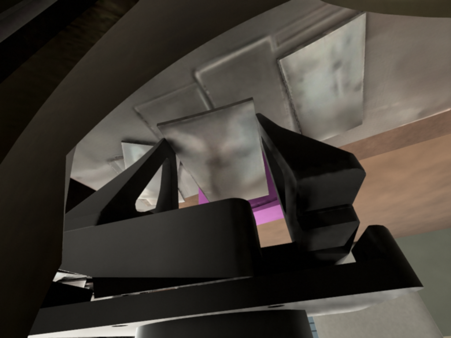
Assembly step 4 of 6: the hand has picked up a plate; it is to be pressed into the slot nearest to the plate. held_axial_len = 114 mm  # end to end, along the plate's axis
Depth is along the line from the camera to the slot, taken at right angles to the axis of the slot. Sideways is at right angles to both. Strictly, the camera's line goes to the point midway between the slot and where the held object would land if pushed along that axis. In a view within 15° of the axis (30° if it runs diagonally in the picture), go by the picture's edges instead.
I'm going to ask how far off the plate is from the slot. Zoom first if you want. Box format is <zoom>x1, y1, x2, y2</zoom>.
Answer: <zoom>100, 40, 300, 240</zoom>
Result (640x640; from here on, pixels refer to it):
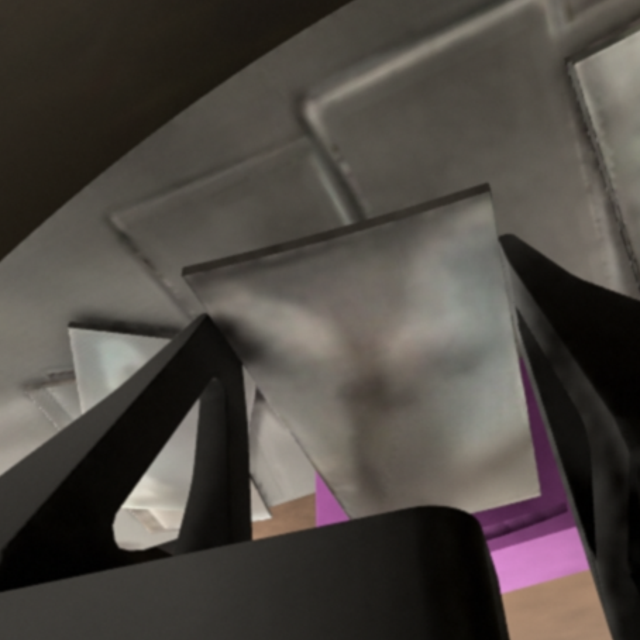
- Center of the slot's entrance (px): [478, 536]
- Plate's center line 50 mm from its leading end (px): [411, 425]
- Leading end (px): [447, 512]
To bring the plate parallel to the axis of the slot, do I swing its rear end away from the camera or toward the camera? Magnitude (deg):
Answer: Away, 6°
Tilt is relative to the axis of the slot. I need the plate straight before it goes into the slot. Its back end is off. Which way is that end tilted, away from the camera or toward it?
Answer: Toward the camera.
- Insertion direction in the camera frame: [0.45, 0.50, 0.74]
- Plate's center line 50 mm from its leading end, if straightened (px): [373, 439]
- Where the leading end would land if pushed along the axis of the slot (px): [465, 529]
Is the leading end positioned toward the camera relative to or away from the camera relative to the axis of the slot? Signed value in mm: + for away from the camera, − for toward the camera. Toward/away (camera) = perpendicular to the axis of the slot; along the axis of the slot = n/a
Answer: 5.6
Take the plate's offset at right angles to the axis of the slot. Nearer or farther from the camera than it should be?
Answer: farther
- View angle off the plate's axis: 29°
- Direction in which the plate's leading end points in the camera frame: [0.25, 0.58, 0.78]
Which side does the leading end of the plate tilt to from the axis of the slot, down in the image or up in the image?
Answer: Down
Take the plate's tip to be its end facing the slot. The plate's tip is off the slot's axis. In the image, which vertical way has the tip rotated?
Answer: Down
